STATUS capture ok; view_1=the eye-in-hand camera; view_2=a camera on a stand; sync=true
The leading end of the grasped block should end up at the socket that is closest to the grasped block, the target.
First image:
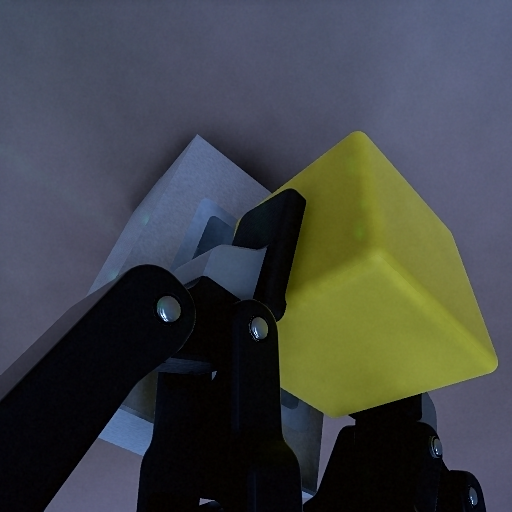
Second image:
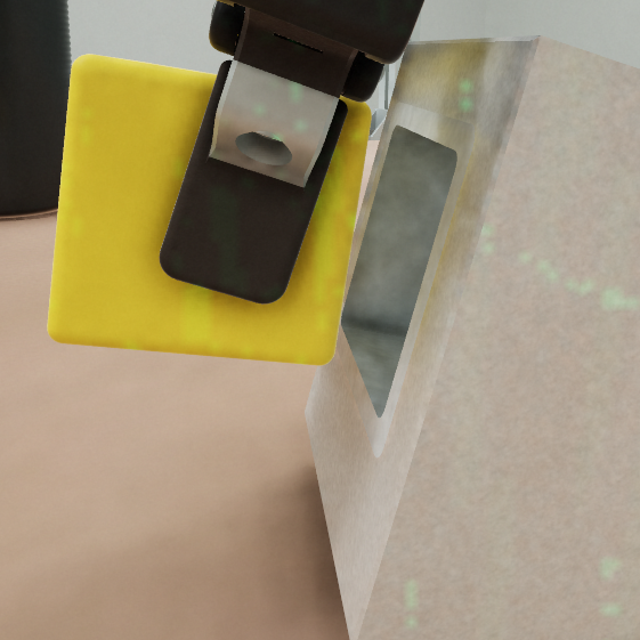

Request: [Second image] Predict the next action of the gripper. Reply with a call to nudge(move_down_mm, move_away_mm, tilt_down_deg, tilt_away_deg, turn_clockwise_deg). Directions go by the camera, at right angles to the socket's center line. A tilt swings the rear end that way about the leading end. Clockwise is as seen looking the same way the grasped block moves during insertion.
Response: nudge(5.7, -3.8, -5, -6, 2)
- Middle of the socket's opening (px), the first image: [251, 307]
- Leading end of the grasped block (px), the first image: [280, 315]
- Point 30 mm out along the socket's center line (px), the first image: [314, 271]
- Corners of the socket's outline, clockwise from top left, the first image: [211, 212], [314, 286], [297, 412], [159, 337]
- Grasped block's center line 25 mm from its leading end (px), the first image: [344, 282]
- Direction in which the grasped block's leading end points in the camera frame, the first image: [-0.69, 0.46, 0.56]
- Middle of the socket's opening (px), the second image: [388, 253]
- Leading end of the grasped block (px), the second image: [343, 215]
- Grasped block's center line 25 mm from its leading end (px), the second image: [224, 200]
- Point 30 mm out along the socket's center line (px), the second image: [248, 222]
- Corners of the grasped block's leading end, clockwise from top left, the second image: [351, 98], [375, 104], [334, 369], [321, 293]
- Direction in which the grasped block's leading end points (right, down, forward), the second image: [0.97, 0.13, 0.21]
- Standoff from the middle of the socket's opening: 10.6 mm
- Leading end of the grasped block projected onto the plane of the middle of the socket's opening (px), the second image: [389, 226]
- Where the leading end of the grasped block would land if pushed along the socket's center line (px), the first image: [260, 325]
